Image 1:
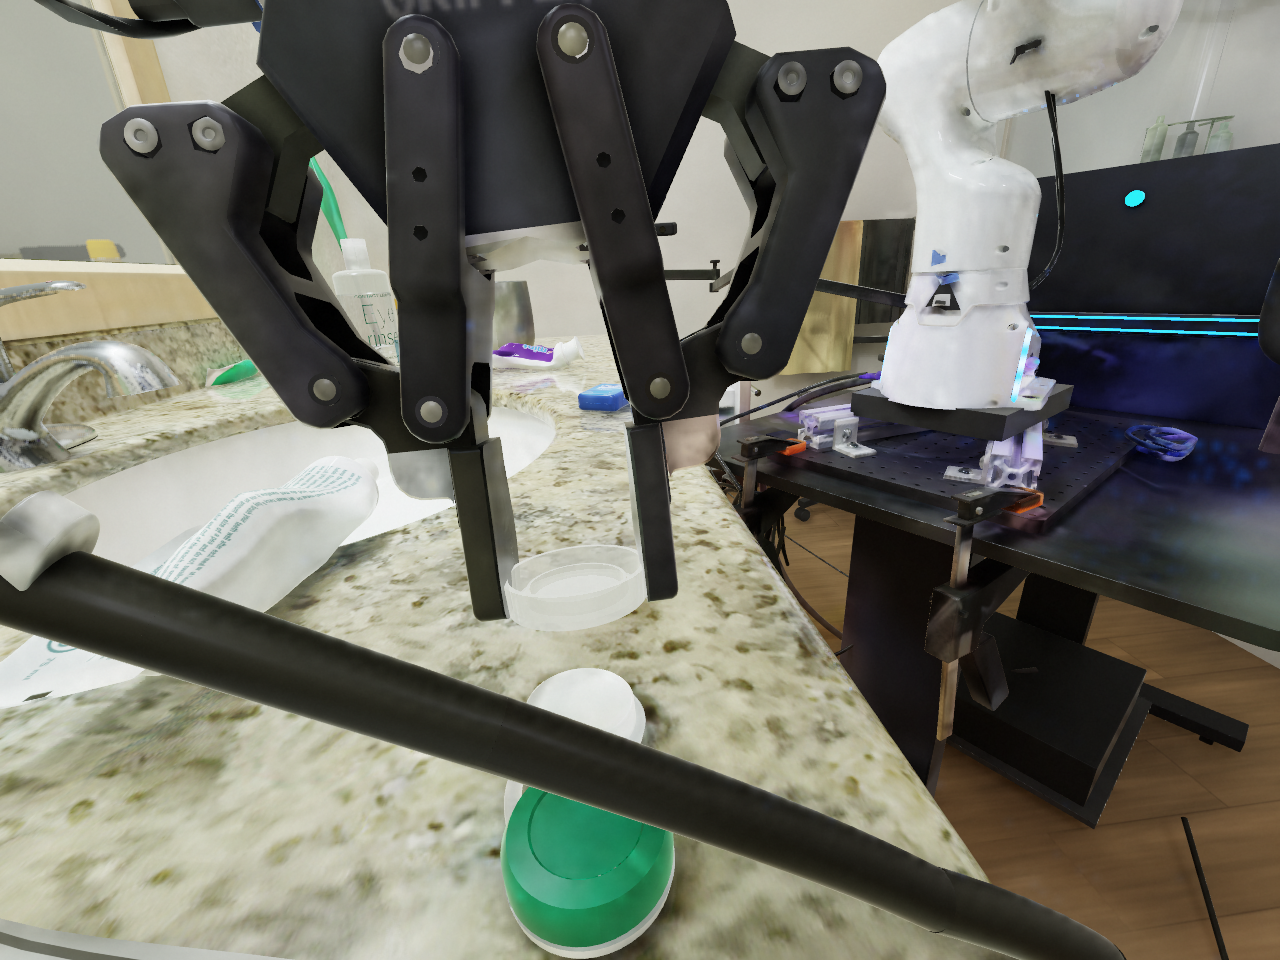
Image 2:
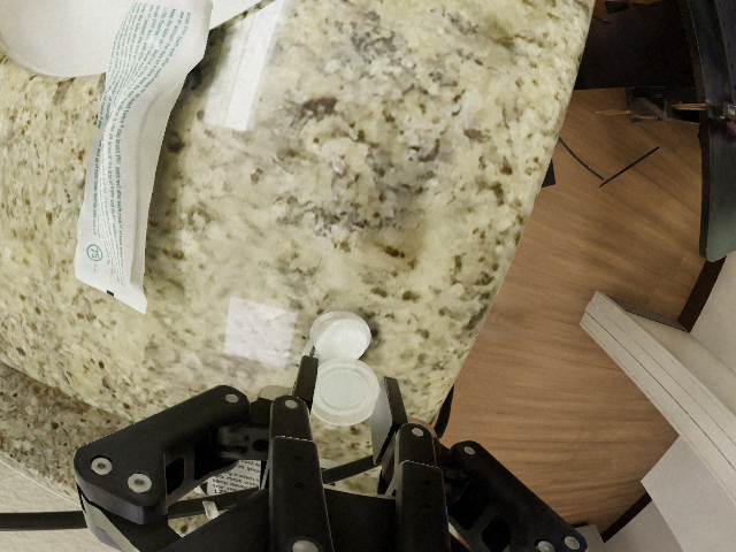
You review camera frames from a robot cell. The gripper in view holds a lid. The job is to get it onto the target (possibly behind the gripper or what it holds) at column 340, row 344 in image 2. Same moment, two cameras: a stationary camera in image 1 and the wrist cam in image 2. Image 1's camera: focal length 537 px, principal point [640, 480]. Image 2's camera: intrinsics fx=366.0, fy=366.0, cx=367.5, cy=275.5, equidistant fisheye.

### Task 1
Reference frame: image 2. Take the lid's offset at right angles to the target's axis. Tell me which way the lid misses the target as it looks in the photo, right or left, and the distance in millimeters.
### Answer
Right, 1.7 millimeters

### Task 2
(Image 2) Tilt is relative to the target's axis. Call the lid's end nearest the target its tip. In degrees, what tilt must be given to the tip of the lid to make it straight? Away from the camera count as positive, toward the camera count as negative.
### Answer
-9.6°

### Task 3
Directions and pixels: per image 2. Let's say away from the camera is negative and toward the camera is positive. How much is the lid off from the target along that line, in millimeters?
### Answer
-2.7 mm

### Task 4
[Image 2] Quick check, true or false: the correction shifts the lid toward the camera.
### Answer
True

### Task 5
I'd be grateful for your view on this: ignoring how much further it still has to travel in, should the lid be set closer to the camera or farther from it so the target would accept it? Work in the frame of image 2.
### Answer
closer
